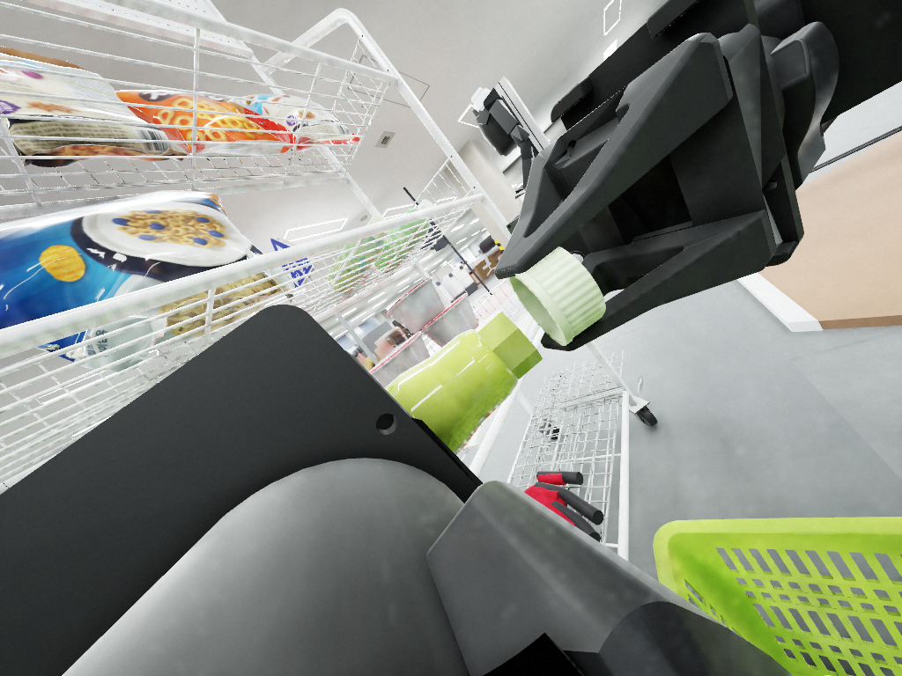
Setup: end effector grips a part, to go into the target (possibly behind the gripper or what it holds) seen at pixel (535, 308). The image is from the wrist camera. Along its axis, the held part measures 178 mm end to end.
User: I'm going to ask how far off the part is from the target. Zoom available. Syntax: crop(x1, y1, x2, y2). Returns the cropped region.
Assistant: crop(410, 280, 630, 500)
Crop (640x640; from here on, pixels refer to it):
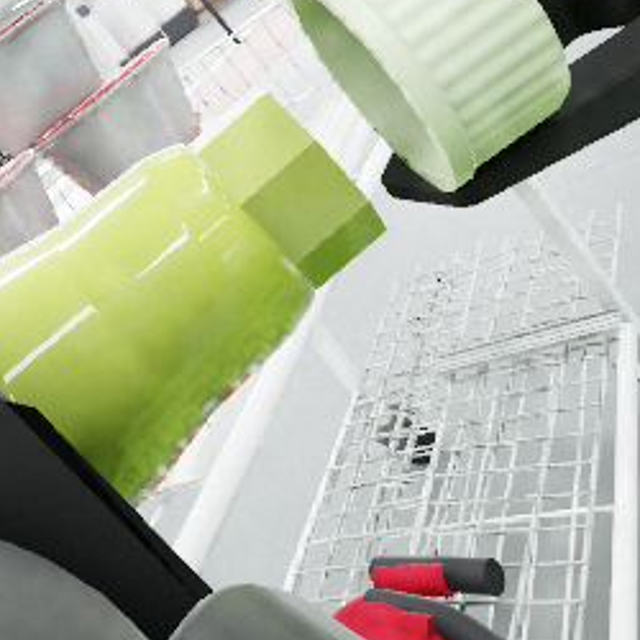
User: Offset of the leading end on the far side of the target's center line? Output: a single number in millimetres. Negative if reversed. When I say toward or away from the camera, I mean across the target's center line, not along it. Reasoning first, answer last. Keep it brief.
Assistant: Leading end at (318, 156), target at (365, 84)
Gap along the axis ≈ 8.2 mm
Pushed straight in, it lands at (367, 119)
Its miss has a component of 20.2 px away from the camera
Scale that way ≈ 1.36 px/mm
Offset = 20.2 / 1.36 = 14.9 mm
=> +14.9
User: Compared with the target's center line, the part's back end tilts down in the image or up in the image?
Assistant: down
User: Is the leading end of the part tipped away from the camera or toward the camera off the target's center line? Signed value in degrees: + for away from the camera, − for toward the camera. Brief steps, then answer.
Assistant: If it were straight, the part would be seen about 85° from end-on
It's seen about 85° from end-on
Its back end leans 85 - 85 = 0°
=> 0
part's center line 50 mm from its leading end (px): (54, 387)
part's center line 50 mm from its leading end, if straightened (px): (38, 366)
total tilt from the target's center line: 4 deg
